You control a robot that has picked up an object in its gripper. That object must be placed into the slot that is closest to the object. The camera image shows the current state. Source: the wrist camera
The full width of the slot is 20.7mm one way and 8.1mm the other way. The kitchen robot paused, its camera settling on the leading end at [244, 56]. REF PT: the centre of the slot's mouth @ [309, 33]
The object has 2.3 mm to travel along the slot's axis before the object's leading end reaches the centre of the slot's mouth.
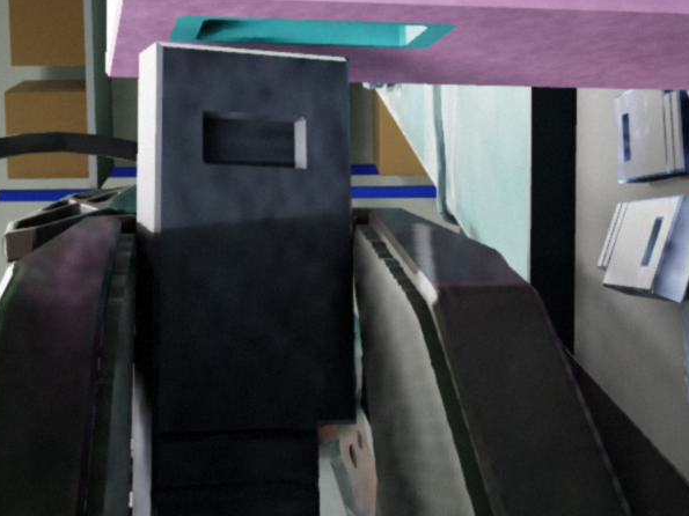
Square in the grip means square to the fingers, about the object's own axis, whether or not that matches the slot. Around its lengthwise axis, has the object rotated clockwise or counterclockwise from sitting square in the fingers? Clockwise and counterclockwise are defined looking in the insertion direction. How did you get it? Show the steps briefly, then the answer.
Across its leading end, its midline runs from [147, 48] to [336, 63]
Square in the fingers, that would run from [143, 55] to [345, 56]
So it's rolled about 18° clockwise
So: Clockwise

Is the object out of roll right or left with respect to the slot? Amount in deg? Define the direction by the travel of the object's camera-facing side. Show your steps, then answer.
Across its leading end, its midline runs from [147, 48] to [336, 63]
Matched to the slot, that would run from [143, 53] to [343, 58]
So it's rolled about 13° right
So: 13° right

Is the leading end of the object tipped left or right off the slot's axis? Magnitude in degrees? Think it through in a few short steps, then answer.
Leading end at [244, 56]
30 mm back along its center line: [246, 390]
If it were straight, that would be at [246, 390]
The difference has a component of 0.7 px left
At about 11.41 px/mm, that's 0.7 / 11.41 = 0.1 mm
Its back end leans asin(0.1 / 30) = 0° that way
So: 0°

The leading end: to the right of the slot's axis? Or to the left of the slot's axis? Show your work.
Leading end at [244, 56], slot at [309, 33]
Gap along the axis ≈ 2.3 mm
Pushed straight in, it lands at [244, 32]
Its miss has a component of 65.0 px left
Scale that way ≈ 10.7 px/mm
Offset = 65.0 / 10.7 = 6.1 mm
So: Left
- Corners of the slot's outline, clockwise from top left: [204, 19], [429, 26], [404, 46], [194, 40]
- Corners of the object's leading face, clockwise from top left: [137, 55], [157, 40], [350, 57], [322, 69]
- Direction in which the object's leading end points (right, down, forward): [0.00, -0.98, 0.20]
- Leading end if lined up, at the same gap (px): [310, 56]
